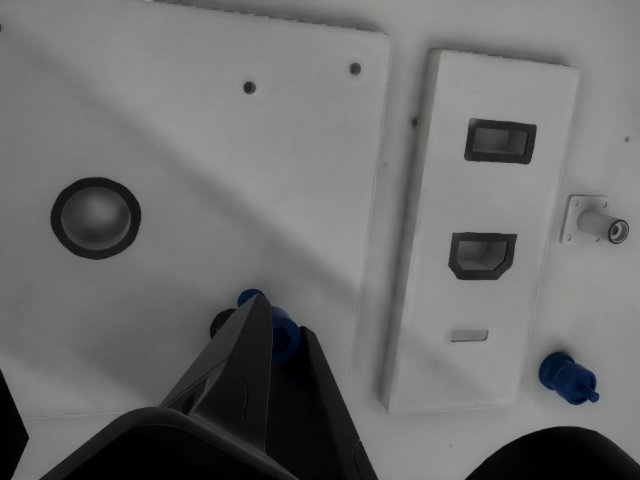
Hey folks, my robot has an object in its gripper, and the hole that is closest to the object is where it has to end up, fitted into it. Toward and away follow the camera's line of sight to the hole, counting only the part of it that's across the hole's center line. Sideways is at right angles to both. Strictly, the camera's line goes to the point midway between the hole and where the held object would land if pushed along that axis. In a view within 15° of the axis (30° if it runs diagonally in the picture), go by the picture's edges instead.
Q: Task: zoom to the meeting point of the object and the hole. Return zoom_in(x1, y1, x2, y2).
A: zoom_in(170, 230, 330, 390)
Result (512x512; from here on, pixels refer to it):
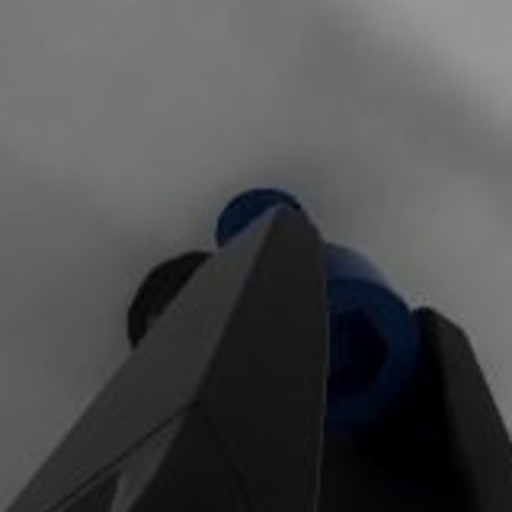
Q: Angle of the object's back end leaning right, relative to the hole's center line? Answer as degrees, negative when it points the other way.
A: 0
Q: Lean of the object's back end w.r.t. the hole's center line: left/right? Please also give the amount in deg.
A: 0 degrees
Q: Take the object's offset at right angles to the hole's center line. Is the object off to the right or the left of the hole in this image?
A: The right
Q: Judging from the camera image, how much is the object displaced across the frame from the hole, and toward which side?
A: 8.9 mm toward the right
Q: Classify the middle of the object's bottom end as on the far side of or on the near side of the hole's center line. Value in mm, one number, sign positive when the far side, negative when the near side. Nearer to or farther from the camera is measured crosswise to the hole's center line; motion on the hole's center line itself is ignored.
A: -4.8
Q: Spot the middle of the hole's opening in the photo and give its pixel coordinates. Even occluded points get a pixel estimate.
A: (196, 318)
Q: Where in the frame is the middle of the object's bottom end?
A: (260, 228)
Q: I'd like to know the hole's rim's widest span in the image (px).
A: 99
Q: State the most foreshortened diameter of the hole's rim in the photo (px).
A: 87
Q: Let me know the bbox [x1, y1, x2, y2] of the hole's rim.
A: [147, 272, 244, 363]
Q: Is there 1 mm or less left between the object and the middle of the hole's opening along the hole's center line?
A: yes
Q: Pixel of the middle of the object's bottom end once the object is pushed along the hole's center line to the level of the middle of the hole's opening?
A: (259, 226)
